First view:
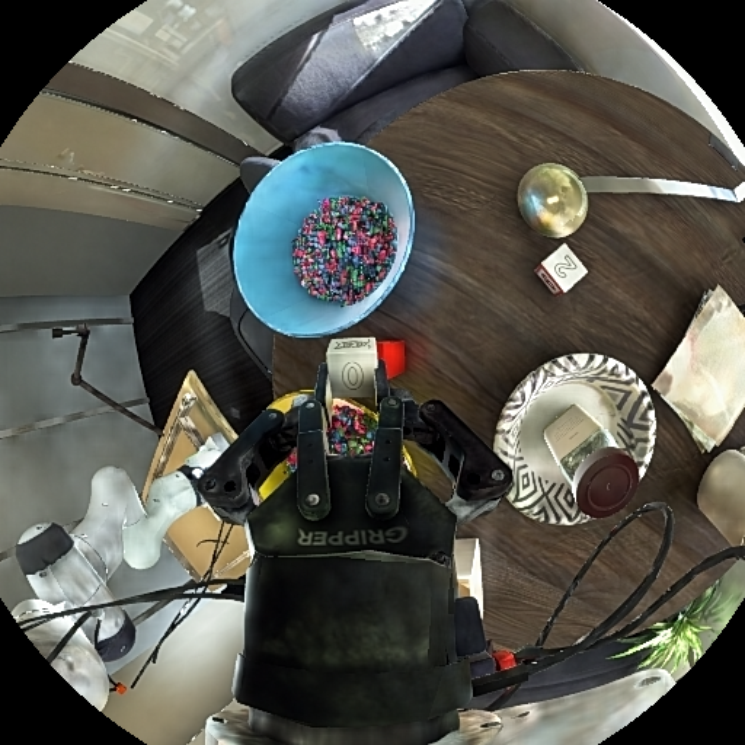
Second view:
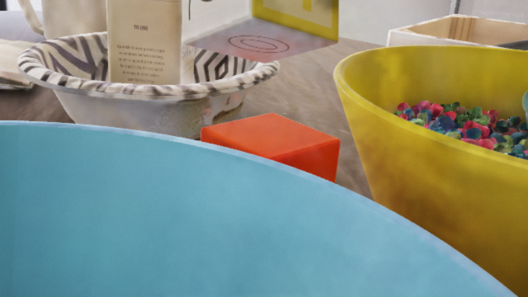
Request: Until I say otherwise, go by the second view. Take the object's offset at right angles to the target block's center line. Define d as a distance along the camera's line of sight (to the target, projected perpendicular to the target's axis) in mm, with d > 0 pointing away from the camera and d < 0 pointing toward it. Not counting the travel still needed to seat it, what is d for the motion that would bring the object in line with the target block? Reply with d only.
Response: 2.6
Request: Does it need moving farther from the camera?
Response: Yes.
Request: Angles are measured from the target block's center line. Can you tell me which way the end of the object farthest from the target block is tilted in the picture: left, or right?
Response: Left
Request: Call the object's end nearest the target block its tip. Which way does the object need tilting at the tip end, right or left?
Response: Left
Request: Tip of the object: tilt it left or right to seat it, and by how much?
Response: Left by 3°
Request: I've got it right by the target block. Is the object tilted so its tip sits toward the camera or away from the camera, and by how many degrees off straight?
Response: Tip toward the camera, 27°
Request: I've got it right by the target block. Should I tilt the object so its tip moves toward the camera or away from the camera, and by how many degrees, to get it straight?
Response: Tip away from the camera, 27°
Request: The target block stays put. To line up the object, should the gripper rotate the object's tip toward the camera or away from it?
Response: Rotate the tip 27° away from the camera.
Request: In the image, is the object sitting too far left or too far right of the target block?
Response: Left
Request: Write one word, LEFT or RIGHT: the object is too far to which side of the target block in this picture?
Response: LEFT
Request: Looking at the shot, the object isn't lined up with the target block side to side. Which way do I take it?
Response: Right
